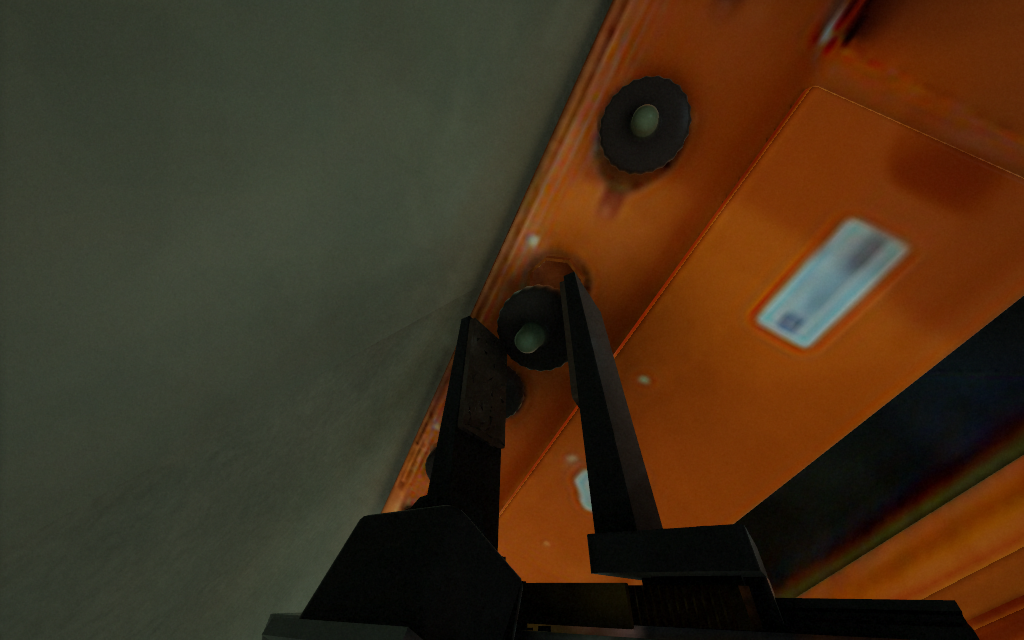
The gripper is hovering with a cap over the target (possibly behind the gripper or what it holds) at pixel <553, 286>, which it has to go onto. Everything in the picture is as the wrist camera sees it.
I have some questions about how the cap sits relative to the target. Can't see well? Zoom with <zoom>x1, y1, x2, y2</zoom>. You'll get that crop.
<zoom>470, 210, 650, 390</zoom>
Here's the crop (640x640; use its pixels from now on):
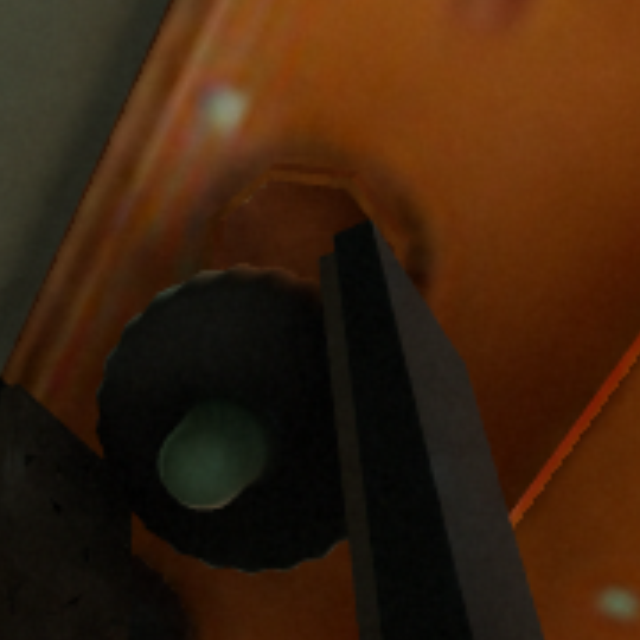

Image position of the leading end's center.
x=257, y=410

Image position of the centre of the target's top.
x=298, y=273

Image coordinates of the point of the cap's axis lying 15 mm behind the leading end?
x=220, y=447

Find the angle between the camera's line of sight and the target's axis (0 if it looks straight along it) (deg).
17

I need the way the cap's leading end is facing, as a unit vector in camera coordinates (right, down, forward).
[0.35, -0.25, 0.90]

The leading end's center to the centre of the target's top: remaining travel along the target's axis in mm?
33.2 mm

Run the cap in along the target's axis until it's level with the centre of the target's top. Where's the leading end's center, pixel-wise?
x=308, y=336

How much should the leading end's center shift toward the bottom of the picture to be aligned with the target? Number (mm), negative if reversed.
-9.2

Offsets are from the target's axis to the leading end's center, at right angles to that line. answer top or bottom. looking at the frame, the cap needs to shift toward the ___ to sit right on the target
top

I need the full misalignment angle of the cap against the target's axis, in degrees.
4
